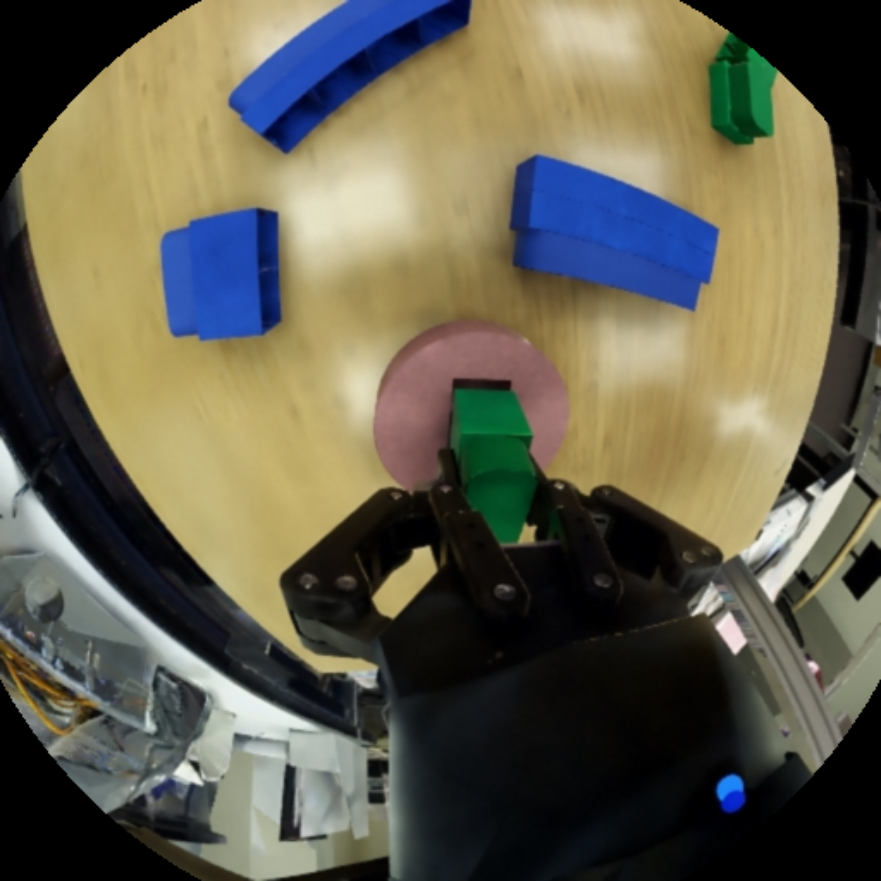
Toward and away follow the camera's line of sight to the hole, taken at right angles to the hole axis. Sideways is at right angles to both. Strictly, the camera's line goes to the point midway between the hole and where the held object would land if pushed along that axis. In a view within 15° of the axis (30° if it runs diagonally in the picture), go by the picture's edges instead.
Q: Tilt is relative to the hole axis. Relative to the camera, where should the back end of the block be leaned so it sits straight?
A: Toward the camera
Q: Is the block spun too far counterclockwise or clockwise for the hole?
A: Counterclockwise
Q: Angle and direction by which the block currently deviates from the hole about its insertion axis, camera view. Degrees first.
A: 2° counterclockwise
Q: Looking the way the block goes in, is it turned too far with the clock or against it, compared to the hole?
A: Against it
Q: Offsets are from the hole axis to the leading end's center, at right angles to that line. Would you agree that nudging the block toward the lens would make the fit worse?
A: No
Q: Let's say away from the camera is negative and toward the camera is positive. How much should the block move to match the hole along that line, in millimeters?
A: +1.9 mm
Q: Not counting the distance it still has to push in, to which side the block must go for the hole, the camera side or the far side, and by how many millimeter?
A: To the camera side, 1.9 mm.
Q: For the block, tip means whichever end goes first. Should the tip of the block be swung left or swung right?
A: It should be swung left.
